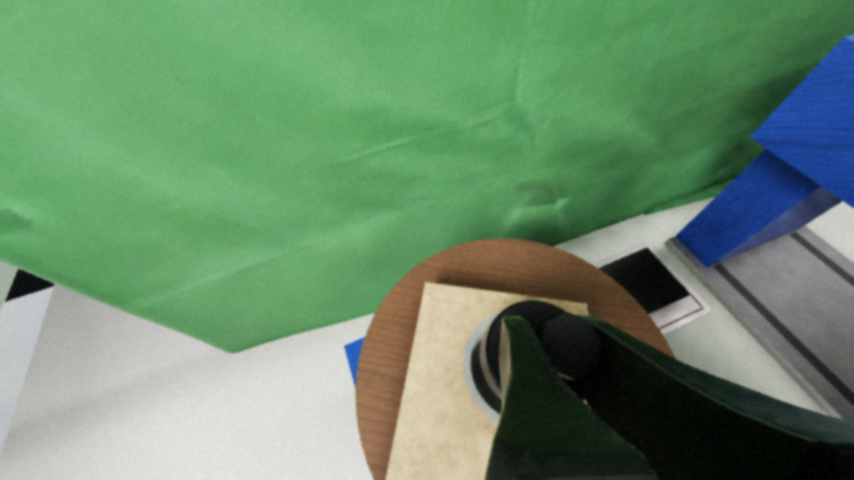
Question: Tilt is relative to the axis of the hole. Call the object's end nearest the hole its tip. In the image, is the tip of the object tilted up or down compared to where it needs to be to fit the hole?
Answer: up
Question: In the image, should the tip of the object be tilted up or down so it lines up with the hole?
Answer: down
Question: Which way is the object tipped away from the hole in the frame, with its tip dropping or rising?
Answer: rising
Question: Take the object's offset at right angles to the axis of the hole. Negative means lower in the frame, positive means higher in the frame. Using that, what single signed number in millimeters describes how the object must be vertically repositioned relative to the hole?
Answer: -2.0 mm
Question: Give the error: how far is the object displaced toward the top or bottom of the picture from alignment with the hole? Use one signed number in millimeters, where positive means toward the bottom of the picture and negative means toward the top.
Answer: -2.0 mm
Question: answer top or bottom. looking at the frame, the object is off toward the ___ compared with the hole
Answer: top
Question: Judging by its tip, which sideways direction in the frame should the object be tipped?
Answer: Right
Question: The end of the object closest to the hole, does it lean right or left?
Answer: It leans left.
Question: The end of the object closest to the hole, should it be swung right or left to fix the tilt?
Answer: It should be swung right.
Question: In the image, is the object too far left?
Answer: No
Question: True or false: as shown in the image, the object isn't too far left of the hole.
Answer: True
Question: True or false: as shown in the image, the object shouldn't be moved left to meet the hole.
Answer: False
